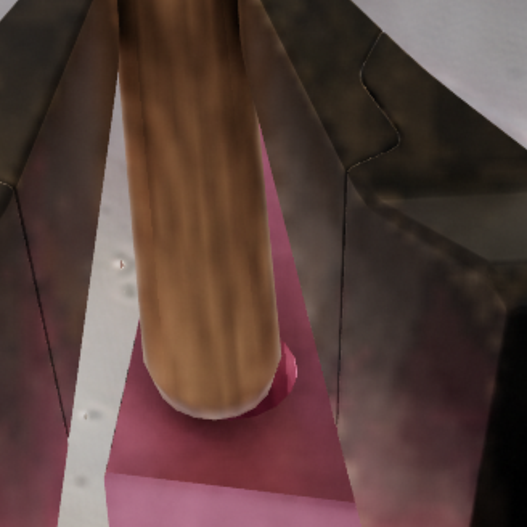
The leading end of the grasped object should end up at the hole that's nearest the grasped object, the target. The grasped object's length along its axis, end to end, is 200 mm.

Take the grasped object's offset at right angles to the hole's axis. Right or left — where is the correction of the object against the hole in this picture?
Right

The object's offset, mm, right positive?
-2.3 mm

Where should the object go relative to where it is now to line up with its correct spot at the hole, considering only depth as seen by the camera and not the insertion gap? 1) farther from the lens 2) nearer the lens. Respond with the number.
1
